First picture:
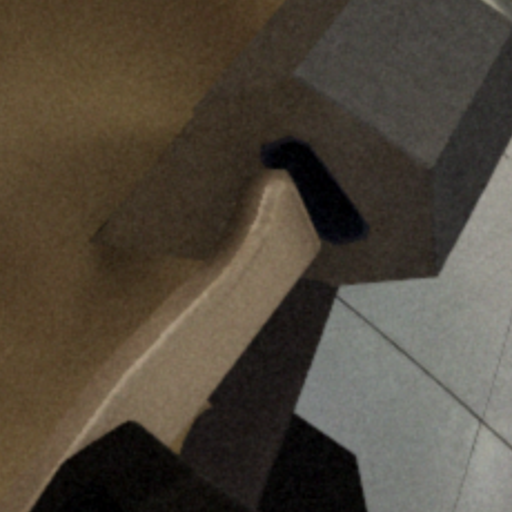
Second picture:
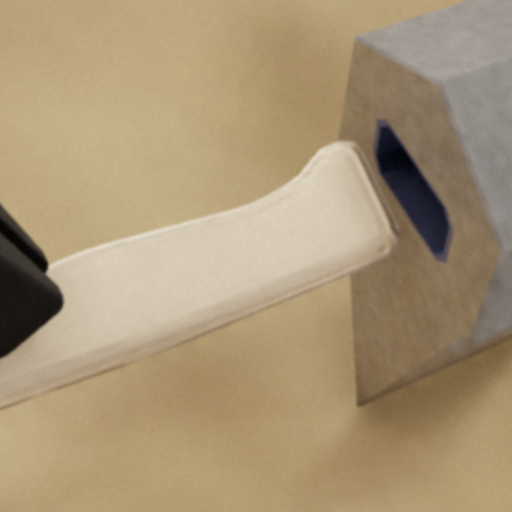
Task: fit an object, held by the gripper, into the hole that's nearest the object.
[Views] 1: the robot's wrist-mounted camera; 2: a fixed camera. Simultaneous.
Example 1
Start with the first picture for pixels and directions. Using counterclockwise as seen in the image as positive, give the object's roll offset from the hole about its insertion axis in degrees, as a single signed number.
-17
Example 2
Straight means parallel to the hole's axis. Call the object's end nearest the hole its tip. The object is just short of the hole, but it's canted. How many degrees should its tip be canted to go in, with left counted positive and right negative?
+4°
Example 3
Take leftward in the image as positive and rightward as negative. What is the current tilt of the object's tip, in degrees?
-4°
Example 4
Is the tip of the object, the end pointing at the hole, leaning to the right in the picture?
Yes
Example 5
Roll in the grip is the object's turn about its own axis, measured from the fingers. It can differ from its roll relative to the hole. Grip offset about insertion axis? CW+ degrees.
+15°
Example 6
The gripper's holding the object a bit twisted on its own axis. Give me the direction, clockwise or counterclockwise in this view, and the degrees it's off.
Clockwise, 15°
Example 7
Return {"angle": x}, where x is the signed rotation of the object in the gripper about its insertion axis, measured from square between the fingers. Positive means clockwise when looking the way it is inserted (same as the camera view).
{"angle": 15}
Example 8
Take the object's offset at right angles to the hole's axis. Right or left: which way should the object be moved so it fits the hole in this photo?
right
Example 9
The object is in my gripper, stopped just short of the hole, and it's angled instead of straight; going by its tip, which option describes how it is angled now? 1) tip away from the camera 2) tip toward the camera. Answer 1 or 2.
2
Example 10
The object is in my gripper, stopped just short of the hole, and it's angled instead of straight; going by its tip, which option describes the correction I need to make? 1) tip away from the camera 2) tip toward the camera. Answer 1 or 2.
1
